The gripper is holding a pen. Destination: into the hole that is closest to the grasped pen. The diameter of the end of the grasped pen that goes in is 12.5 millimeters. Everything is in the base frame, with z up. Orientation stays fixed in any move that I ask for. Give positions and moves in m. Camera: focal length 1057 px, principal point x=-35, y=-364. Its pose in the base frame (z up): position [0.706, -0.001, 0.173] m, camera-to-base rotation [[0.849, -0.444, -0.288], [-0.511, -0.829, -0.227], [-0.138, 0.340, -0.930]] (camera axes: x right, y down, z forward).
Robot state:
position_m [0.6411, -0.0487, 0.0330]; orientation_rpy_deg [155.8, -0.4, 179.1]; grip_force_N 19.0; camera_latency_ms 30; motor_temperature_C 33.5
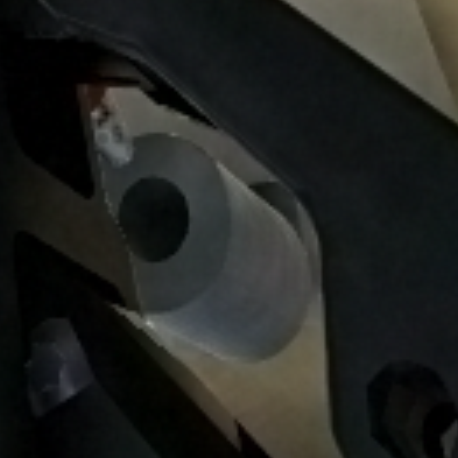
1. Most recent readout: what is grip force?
19.0 N

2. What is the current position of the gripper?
[0.6411, -0.0487, 0.0330]
